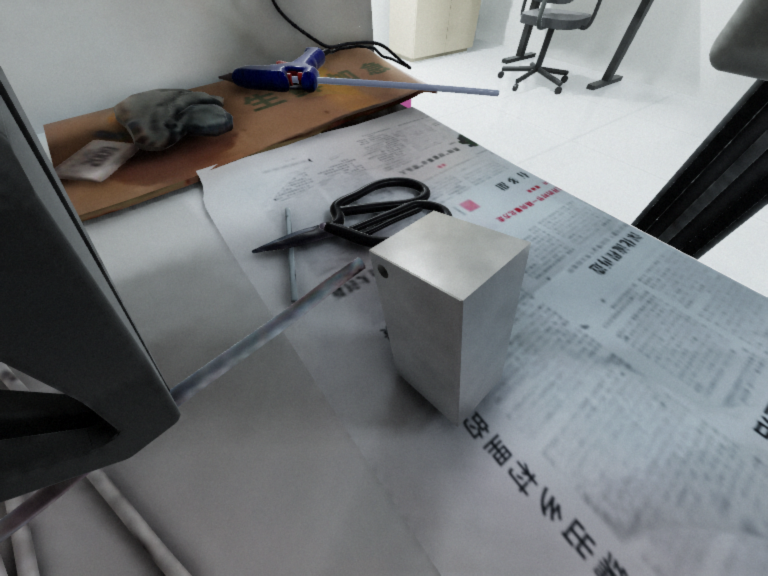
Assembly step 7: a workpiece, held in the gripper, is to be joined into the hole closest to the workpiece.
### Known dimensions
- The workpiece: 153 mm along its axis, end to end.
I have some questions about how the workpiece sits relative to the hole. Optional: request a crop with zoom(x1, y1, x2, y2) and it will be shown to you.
zoom(290, 210, 400, 320)
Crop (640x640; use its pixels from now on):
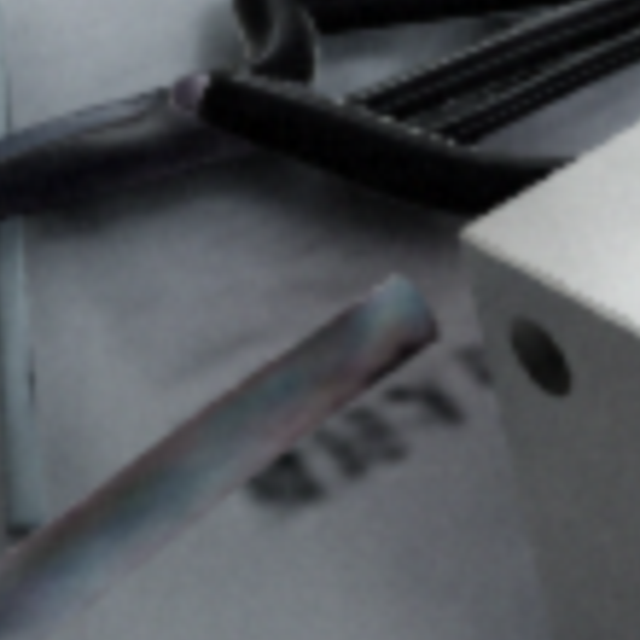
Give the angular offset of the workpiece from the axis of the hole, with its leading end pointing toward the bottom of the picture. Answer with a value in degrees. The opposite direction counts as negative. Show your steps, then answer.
Leading end at (417, 306)
20 mm back along its center line: (150, 506)
If it were straight, that would be at (136, 480)
The difference has a component of 28.2 px toward the bottom of the picture
At about 17.98 px/mm, that's 28.2 / 17.98 = 1.6 mm
Its tail end leans asin(1.6 / 20) = 5° that way, so its leading end points toward the top of the picture
Answer: -5
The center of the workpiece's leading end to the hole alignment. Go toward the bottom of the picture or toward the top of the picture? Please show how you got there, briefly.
Leading end at (417, 306), hole at (540, 357)
Gap along the axis ≈ 5.7 mm
Pushed straight in, it lands at (489, 262)
Its miss has a component of 108.1 px toward the top of the picture
Scale that way ≈ 16.03 px/mm
Offset = 108.1 / 16.03 = 6.7 mm
Answer: Down
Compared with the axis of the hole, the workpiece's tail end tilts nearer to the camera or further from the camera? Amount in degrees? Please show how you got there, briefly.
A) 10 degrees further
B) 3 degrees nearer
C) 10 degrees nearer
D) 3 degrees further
If it were straight, the workpiece would be seen about 67° from end-on
It's seen about 70° from end-on
Its tail end leans 70 - 67 = 3° further from the camera, so its leading end points nearer to the camera
Answer: D
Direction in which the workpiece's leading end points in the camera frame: [0.72, -0.59, 0.35]
